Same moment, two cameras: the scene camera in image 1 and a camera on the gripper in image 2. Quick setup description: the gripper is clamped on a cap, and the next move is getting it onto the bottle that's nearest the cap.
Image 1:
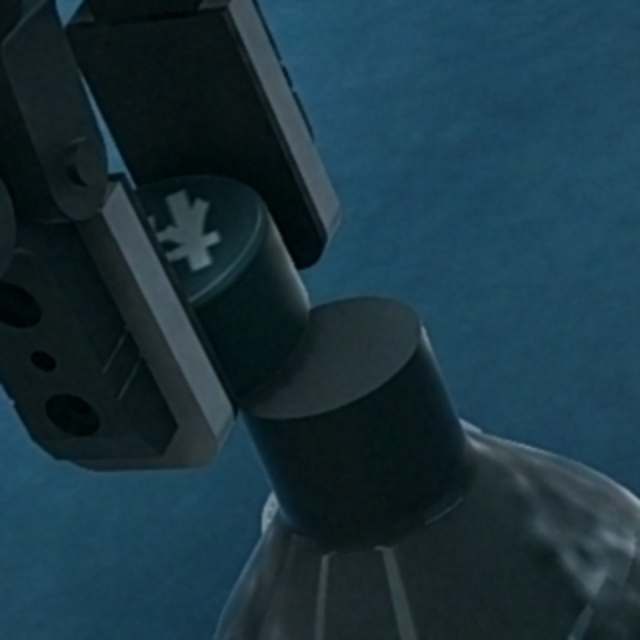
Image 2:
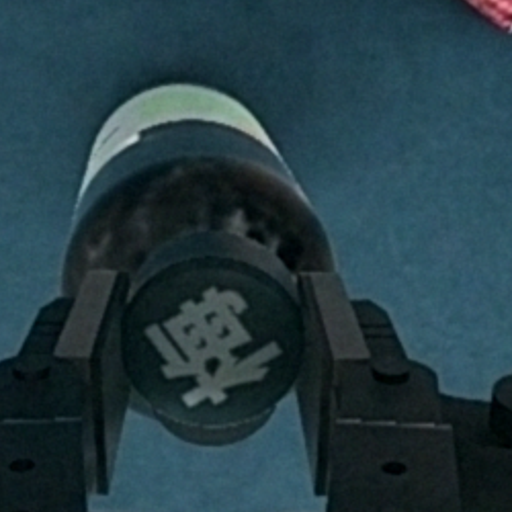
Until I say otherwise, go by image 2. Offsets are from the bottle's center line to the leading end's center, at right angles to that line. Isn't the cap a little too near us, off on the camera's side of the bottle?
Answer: Yes
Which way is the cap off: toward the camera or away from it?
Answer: Toward the camera, 16 mm.
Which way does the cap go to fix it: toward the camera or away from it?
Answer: Away from the camera, 16 mm.
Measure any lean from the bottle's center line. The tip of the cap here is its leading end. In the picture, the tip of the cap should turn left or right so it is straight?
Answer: left
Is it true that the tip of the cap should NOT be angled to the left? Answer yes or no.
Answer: no
